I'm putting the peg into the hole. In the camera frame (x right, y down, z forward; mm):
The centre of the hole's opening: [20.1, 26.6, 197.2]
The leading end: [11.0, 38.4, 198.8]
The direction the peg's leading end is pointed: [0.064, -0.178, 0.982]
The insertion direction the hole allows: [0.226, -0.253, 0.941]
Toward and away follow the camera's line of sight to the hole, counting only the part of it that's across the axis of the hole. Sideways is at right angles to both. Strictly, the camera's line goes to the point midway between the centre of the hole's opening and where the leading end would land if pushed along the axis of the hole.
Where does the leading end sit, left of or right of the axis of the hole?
left
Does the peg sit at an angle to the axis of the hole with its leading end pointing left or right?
left
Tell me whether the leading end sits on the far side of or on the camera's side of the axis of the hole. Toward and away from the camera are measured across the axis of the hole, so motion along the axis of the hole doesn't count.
far side
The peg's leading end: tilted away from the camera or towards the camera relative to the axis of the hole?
away
